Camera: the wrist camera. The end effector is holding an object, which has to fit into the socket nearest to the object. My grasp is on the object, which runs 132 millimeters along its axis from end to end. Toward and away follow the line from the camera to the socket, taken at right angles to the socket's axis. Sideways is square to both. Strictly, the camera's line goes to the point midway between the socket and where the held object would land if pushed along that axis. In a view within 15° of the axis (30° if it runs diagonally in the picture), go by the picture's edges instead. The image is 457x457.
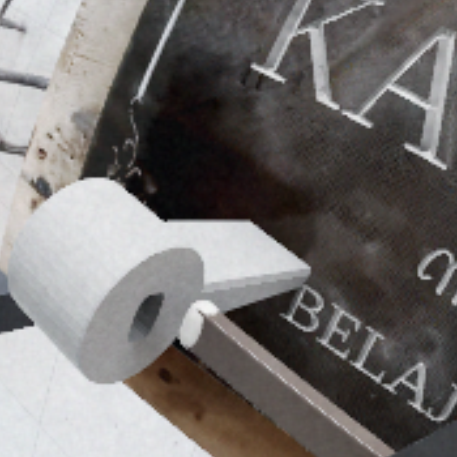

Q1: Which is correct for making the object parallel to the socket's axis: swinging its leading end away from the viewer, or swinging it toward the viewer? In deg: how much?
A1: Toward, 2°
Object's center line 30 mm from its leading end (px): x=314, y=421
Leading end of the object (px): x=190, y=318
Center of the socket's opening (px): x=145, y=318
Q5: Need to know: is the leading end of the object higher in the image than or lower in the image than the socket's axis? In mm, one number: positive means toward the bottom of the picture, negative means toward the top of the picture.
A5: -5.5
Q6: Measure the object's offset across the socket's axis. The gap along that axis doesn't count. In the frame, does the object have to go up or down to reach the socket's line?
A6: It has to go down in the frame.
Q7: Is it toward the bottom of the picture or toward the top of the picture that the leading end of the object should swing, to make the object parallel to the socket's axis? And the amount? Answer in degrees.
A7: 0°
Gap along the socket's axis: 8.5 mm
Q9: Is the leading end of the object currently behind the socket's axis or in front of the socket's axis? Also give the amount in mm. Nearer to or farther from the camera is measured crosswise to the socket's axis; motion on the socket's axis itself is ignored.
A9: In front, 2.5 mm
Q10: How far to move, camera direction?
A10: 2.5 mm away from the camera.
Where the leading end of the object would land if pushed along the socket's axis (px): x=159, y=291
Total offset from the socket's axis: 6.1 mm
